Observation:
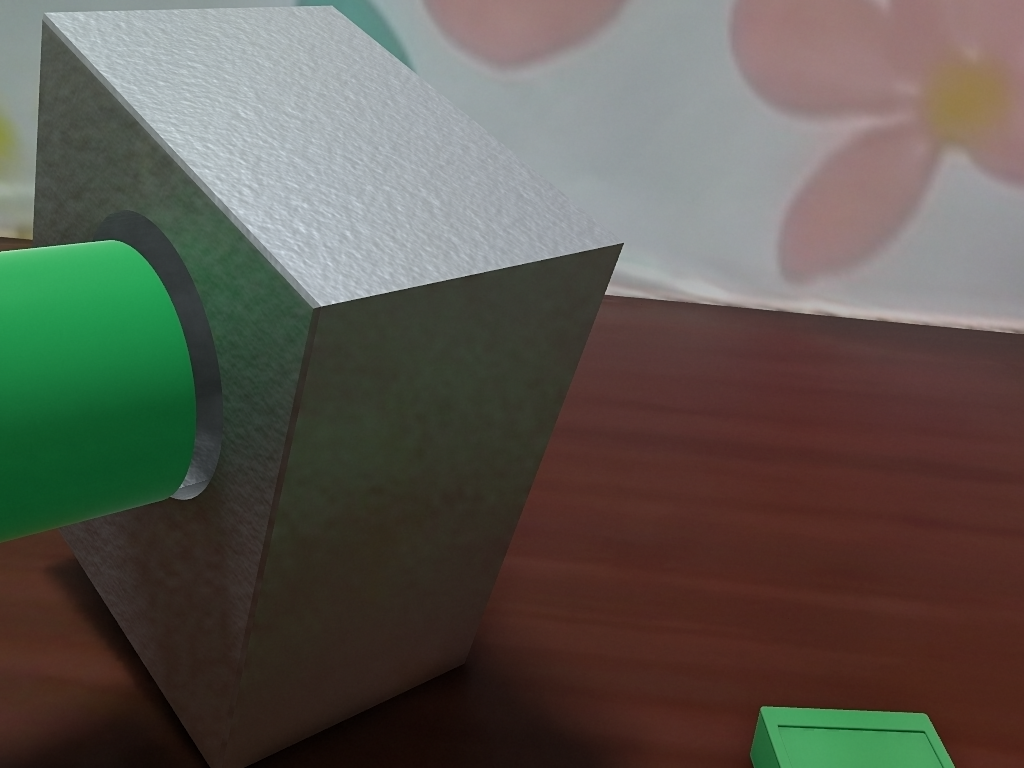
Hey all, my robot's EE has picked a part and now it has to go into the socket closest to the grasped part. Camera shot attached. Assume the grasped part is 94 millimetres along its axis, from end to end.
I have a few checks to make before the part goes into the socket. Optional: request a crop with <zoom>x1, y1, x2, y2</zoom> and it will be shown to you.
<zoom>0, 20, 490, 510</zoom>
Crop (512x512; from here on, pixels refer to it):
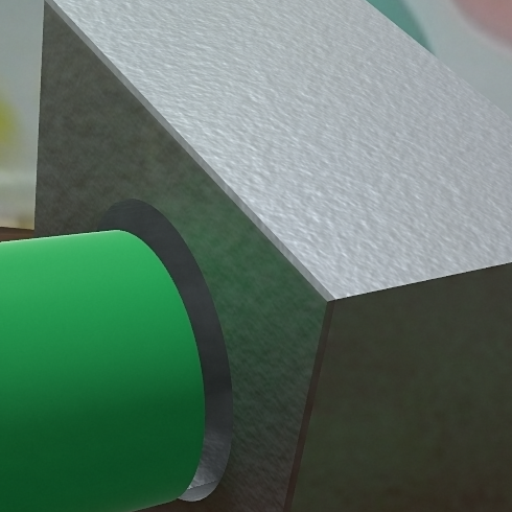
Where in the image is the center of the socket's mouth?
(155, 352)
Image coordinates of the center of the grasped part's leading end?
(135, 368)
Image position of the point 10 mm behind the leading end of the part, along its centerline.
(71, 380)
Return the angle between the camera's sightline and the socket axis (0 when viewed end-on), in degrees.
67
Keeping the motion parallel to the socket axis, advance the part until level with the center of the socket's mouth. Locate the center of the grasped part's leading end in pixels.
(155, 363)
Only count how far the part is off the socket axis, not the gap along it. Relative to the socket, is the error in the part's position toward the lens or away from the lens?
Away from the lens
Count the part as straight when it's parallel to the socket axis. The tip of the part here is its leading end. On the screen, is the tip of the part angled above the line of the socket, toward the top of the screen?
No
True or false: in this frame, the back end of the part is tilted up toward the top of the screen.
True
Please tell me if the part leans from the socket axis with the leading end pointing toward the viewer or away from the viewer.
Away
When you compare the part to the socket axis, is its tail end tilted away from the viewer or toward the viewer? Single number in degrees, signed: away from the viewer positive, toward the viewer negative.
-2
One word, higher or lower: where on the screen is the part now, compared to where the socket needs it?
lower
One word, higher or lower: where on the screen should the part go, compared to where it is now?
higher
